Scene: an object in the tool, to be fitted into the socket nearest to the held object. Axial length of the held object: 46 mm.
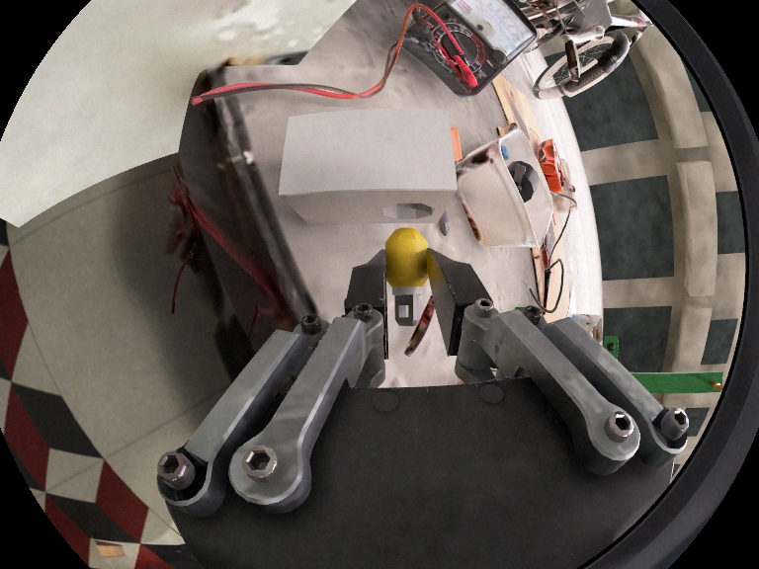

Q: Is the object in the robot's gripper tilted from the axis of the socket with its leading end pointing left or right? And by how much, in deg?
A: 0°

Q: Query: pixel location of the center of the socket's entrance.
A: (408, 211)

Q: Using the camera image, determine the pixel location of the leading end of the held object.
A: (405, 230)

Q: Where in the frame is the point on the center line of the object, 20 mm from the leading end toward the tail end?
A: (406, 270)

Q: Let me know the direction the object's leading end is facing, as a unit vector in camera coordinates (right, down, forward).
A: [-0.01, -1.00, 0.07]

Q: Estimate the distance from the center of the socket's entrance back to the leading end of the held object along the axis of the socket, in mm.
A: 10

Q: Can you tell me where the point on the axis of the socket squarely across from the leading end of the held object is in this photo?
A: (408, 230)

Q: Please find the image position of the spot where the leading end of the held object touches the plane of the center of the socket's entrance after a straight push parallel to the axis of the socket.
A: (405, 210)
